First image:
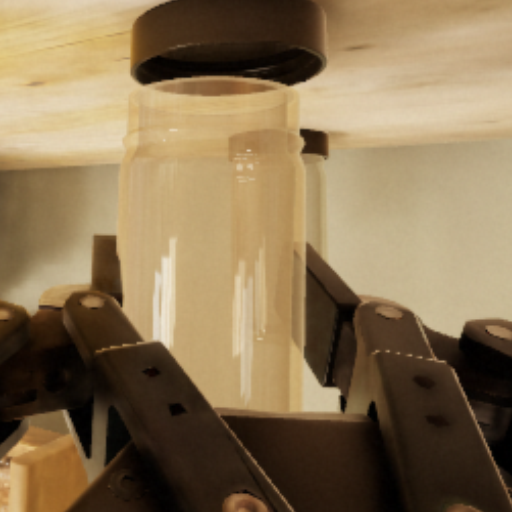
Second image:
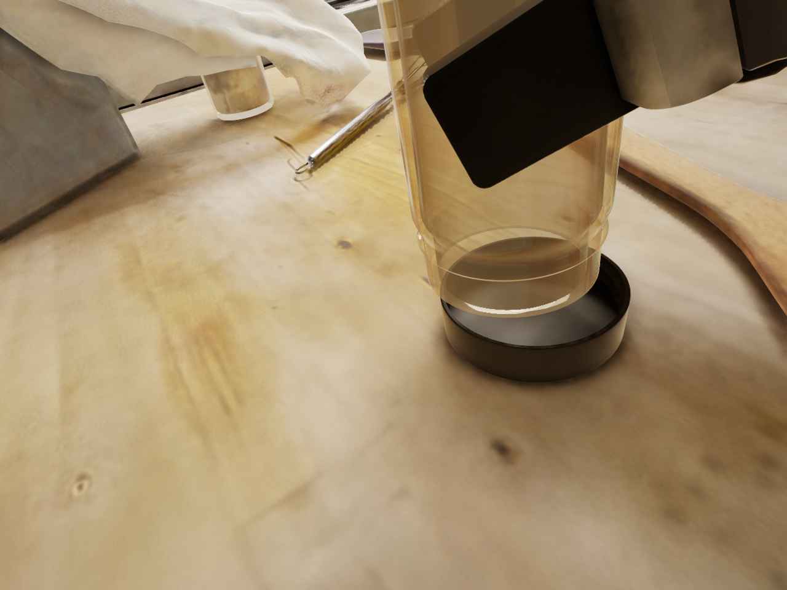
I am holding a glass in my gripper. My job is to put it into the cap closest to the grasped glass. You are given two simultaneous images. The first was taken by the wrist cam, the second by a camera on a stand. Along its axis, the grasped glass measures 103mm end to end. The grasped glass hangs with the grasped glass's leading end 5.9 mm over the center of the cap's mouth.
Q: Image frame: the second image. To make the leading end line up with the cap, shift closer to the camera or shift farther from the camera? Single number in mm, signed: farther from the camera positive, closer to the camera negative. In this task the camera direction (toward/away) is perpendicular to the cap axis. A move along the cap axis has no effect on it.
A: -1.4

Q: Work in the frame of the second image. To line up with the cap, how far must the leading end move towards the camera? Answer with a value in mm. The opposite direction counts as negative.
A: +1.4

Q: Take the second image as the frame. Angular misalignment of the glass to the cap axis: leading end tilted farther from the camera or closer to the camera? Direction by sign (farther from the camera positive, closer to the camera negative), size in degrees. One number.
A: -1

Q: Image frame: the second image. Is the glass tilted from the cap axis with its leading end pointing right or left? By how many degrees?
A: 0°

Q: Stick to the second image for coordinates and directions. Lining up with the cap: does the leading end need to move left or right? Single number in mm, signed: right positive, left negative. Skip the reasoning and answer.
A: +5.4

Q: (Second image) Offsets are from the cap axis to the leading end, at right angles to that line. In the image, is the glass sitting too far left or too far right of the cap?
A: Left
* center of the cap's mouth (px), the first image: [224, 72]
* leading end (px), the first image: [211, 99]
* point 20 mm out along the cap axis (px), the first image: [224, 148]
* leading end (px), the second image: [509, 264]
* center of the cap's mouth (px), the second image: [530, 284]
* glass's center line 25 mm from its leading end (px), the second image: [507, 177]
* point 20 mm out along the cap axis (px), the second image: [531, 220]
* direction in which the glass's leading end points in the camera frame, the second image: [0.17, 0.79, 0.59]
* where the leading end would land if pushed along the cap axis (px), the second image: [509, 282]
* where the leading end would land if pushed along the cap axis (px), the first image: [211, 78]
